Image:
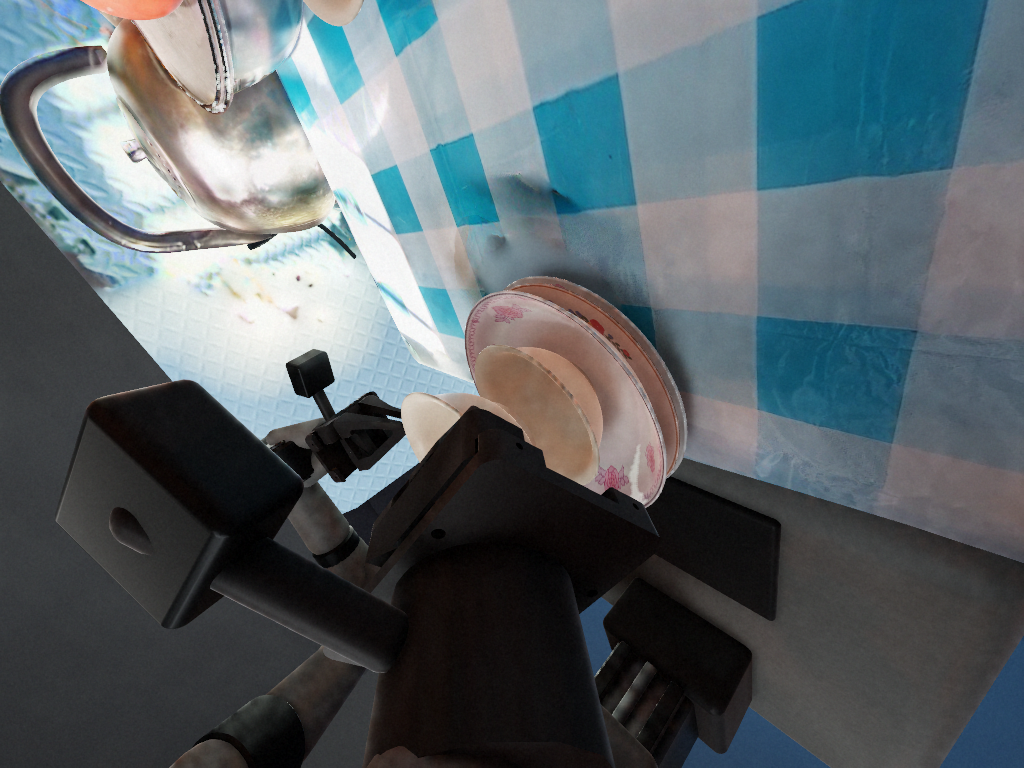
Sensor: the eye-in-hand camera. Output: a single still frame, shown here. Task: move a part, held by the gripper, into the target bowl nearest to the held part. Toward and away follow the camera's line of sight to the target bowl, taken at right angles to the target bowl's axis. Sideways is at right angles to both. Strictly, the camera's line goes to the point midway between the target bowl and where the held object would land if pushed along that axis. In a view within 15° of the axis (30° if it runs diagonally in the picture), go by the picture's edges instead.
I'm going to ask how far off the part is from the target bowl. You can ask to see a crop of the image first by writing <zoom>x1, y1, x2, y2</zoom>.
<zoom>410, 300, 650, 540</zoom>
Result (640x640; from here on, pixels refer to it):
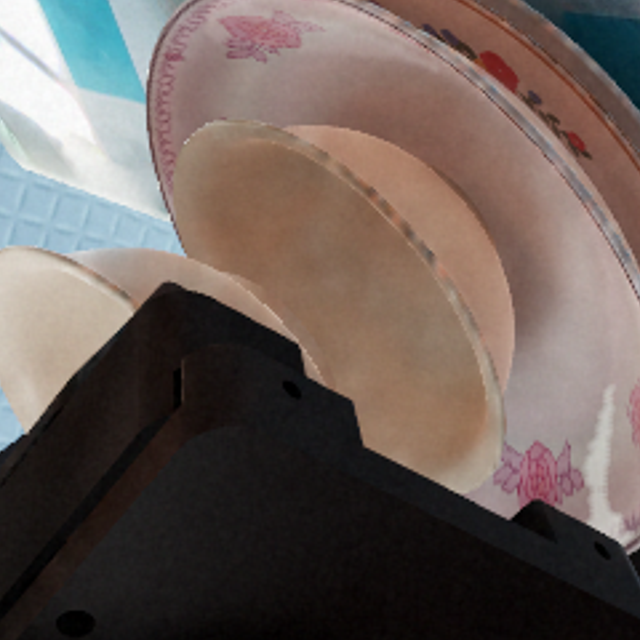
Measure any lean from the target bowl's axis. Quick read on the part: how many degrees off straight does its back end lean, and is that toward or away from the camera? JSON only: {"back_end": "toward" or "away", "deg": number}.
{"back_end": "toward", "deg": 5}
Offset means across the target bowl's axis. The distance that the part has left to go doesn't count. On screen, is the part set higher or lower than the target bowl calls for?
higher
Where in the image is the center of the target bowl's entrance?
(320,315)
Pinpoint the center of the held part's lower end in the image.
(263,354)
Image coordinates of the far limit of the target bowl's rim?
(258,365)
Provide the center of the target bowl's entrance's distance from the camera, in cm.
28.3 cm
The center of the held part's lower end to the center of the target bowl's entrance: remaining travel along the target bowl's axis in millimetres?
19 mm
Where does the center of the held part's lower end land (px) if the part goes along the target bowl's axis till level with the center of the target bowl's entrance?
(316,310)
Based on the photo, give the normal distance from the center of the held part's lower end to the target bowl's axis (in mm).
2
